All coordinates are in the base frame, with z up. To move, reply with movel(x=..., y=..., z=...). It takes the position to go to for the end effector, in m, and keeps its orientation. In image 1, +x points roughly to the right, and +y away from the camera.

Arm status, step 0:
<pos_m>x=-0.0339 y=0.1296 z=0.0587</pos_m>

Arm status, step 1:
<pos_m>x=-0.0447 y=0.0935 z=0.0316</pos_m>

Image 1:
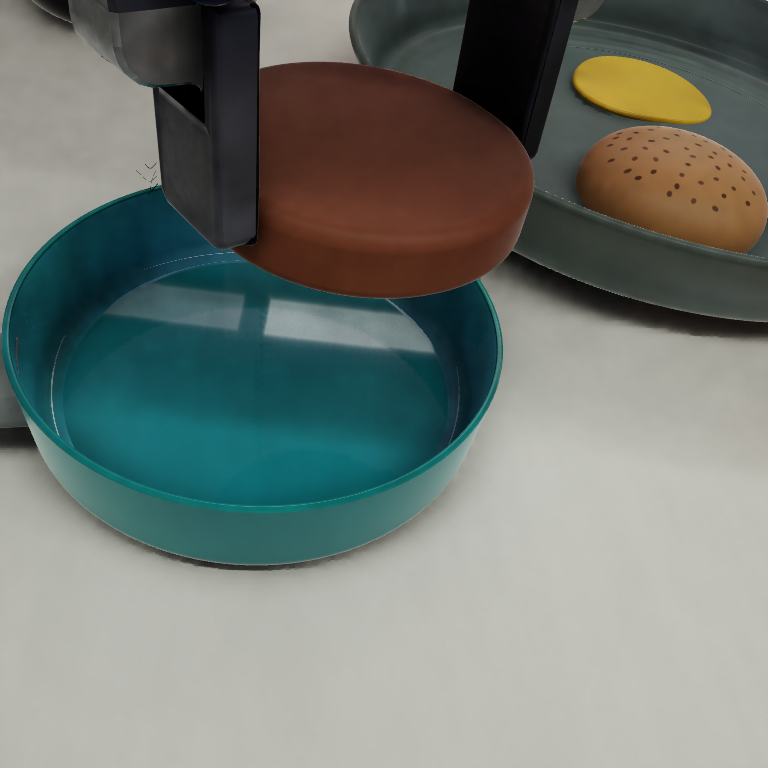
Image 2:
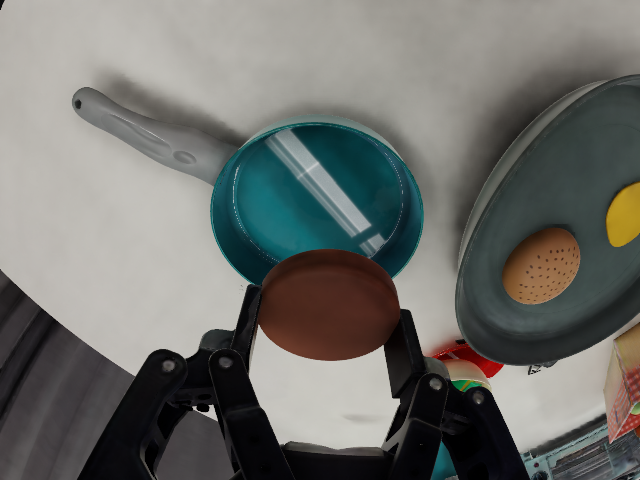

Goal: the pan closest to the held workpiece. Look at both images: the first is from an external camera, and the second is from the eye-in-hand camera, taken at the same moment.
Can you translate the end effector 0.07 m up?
movel(x=-0.0447, y=0.0935, z=0.1016)

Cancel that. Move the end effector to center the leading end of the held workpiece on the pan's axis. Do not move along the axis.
movel(x=-0.0620, y=0.0987, z=0.0316)

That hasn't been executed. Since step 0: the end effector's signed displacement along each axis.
x=-0.0108 y=-0.0361 z=-0.0271
